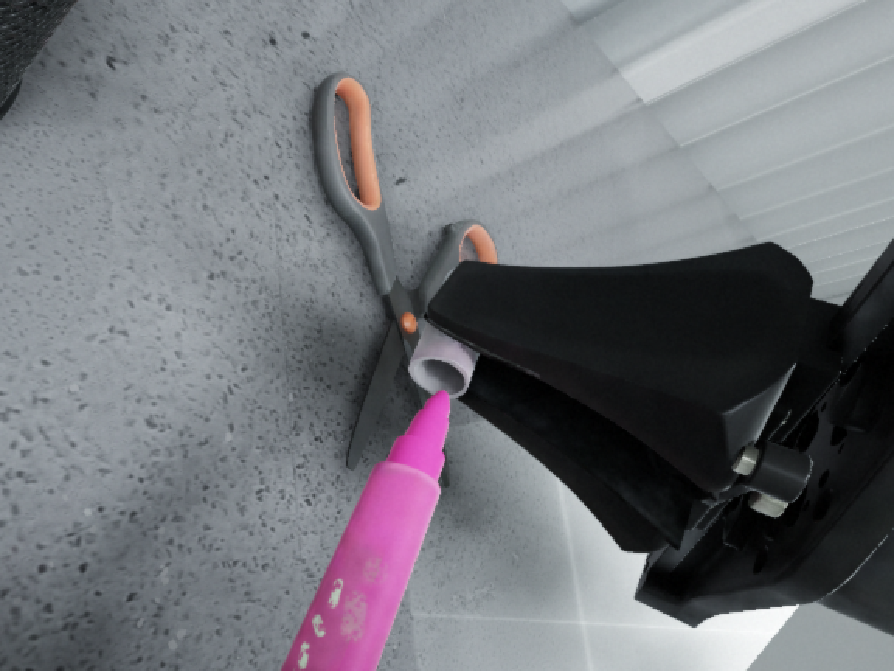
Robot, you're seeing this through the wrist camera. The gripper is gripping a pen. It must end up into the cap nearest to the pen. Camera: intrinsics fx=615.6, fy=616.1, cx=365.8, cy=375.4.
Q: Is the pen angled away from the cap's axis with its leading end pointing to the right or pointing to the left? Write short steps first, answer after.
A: Leading end at (443, 391)
50 mm back along its center line: (361, 593)
If it were straight, that would be at (369, 594)
The difference has a component of 7.4 px to the left
At about 5.4 px/mm, that's 7.4 / 5.4 = 1.4 mm
Its back end leans asin(1.4 / 50) = 2° that way, so its leading end points to the right
=> right
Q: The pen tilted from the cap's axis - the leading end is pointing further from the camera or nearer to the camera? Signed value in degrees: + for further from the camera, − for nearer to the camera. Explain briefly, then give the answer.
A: If it were straight, the pen would be seen about 53° from end-on
It's seen about 55° from end-on
Its back end leans 55 - 53 = 2° further from the camera, so its leading end points nearer to the camera
=> -2
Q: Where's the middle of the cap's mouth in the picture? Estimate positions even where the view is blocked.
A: (439, 377)
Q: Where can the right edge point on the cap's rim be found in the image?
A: (464, 386)
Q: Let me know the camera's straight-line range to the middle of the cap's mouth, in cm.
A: 14.7 cm
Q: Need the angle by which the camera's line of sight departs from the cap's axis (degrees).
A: 52°
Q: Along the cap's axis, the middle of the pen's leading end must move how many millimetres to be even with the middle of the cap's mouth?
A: 4.0 mm
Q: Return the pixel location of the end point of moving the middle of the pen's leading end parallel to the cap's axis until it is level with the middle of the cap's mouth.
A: (448, 378)
